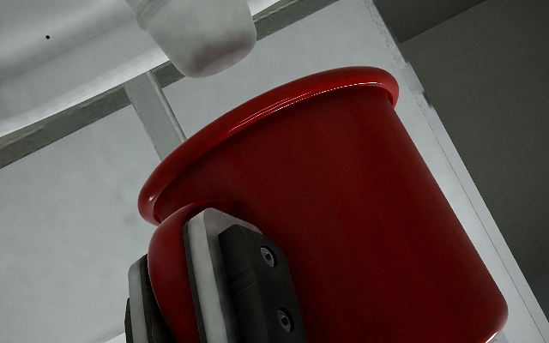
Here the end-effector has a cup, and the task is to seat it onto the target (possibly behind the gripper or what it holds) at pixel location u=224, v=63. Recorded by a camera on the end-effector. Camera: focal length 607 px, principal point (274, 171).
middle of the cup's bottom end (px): (267, 148)
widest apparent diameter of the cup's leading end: 284 px
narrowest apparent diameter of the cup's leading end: 90 px
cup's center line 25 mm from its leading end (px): (302, 214)
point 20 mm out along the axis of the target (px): (252, 117)
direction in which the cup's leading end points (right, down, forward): [-0.44, -0.85, 0.27]
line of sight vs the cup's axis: 72 deg
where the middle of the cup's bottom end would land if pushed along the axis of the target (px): (224, 65)
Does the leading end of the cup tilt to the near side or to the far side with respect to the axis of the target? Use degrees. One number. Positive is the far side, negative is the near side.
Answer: +13
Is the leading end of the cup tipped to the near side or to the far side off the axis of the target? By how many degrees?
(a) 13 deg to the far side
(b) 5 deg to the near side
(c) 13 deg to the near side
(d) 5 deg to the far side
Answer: a
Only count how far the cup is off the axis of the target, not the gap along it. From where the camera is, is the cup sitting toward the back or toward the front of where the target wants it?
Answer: back
